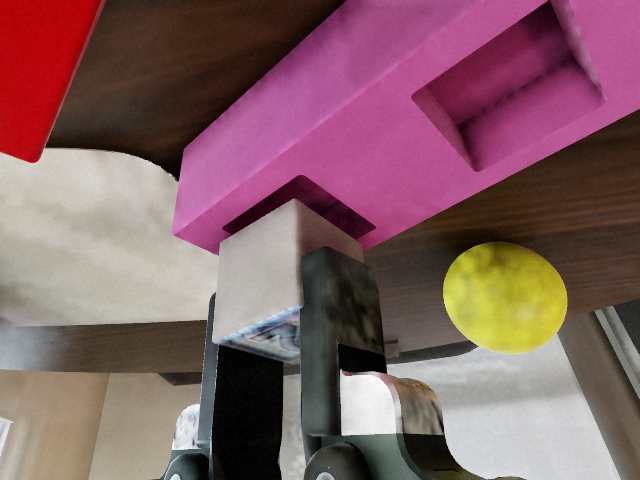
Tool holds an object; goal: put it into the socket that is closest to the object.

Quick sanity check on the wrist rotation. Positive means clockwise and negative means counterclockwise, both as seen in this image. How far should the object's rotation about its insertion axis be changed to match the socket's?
-2°
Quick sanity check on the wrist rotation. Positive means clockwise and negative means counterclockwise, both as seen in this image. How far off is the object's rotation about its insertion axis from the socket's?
2°
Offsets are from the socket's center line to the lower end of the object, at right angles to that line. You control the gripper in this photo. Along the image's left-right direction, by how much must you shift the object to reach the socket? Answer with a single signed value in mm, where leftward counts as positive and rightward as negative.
-2.5 mm
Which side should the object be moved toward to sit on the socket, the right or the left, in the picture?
right
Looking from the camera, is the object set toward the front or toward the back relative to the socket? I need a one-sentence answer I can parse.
It is set toward the back.
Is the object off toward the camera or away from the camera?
away from the camera
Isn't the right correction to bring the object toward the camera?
Yes
